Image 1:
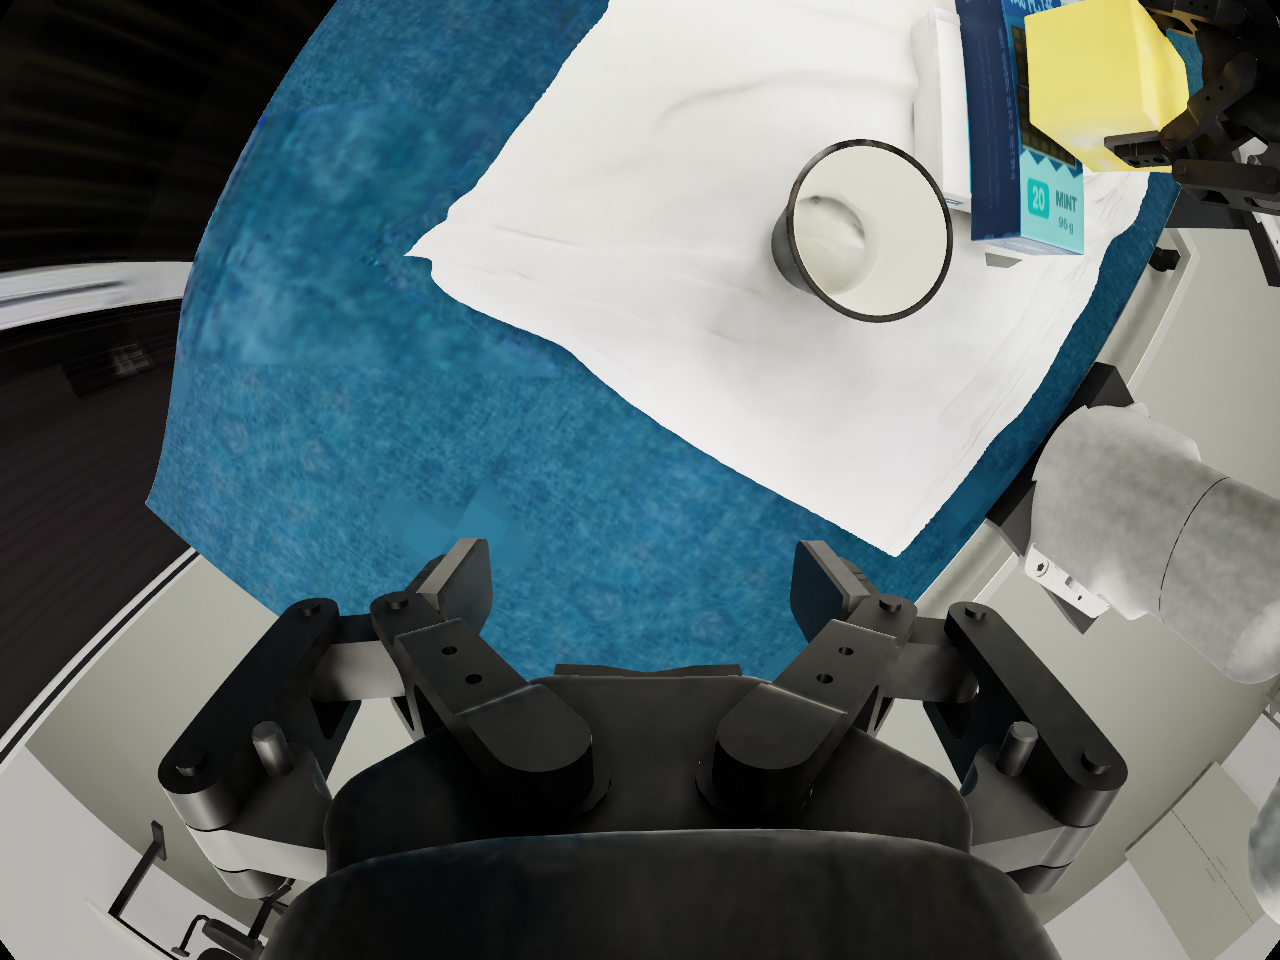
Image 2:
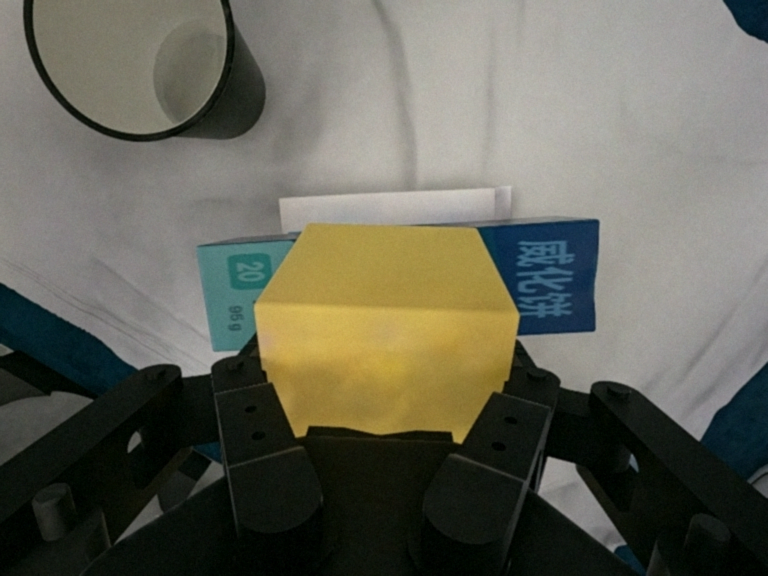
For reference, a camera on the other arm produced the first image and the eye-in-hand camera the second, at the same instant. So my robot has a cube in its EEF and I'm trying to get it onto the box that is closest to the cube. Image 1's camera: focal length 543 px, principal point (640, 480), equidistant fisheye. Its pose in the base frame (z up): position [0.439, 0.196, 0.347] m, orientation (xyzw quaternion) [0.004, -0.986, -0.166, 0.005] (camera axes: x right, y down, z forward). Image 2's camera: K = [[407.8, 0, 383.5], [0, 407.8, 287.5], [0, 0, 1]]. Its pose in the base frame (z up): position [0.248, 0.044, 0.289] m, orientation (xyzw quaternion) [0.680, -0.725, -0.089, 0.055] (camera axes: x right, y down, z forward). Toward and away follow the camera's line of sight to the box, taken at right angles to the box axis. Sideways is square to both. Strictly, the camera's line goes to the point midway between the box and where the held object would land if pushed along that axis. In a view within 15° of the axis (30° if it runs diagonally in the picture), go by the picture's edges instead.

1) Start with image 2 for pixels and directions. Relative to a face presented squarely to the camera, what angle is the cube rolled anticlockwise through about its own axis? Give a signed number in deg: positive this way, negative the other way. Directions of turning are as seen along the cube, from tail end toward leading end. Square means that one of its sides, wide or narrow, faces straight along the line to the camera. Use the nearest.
1

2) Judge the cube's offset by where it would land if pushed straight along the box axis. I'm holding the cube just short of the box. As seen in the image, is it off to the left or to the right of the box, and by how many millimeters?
To the left, 3.0 mm

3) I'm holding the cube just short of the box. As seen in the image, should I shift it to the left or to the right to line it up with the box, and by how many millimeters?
To the right, 3.0 mm

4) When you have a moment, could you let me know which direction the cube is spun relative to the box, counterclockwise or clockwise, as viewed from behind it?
Clockwise

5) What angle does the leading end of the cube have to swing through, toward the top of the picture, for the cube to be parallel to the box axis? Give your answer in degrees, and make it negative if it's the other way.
-15

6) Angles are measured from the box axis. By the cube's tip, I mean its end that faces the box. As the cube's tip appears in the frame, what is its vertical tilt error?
Tip tilted up

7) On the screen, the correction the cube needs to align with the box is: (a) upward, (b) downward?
(a) upward

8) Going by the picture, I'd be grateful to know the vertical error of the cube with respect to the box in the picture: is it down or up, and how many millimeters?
Down, 2.4 mm
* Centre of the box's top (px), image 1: (1047, 93)
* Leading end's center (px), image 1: (1062, 95)
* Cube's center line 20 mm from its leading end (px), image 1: (1090, 91)
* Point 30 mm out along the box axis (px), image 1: (1080, 81)
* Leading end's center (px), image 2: (389, 299)
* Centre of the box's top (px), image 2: (396, 289)
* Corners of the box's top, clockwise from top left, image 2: (194, 245), (601, 218), (597, 333), (211, 353)
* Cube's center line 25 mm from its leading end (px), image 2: (387, 329)
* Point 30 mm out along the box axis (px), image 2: (395, 305)
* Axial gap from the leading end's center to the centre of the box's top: 10.7 mm
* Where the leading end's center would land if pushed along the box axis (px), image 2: (389, 294)
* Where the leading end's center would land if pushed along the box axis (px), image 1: (1050, 99)
